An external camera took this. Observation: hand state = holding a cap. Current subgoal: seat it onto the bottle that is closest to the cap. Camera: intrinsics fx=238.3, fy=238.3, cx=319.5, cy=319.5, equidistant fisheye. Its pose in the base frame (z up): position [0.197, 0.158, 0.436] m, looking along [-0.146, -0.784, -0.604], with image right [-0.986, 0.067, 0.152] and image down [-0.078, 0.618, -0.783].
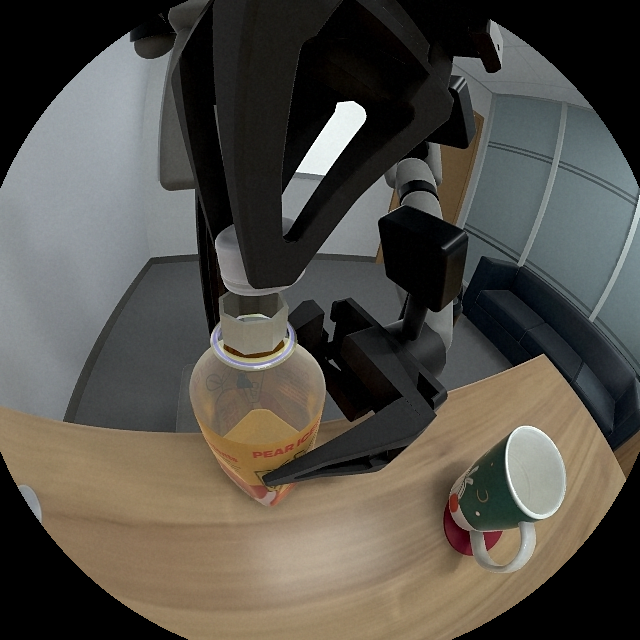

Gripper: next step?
Tilt the cap's tail end 11° right and 3° to the far side, pivoting on its bottom. Move the cap 3.8 mm left and 11.5 mm to the near side. Then slide it straight on.
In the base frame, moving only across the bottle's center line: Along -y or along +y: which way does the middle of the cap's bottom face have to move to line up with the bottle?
+y
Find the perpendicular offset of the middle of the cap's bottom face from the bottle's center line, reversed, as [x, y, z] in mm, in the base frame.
[2.1, 11.9, 0.0]
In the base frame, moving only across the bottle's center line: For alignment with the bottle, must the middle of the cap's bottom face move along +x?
Yes
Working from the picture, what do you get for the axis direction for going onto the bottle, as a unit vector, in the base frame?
[0.00, 0.00, -1.00]
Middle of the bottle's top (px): (252, 302)
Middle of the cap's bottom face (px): (263, 270)
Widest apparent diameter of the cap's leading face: 84 px
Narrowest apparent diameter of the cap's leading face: 42 px
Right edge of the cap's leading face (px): (305, 264)
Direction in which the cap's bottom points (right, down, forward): [0.03, 0.73, 0.68]
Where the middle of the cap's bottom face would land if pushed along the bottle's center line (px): (263, 284)
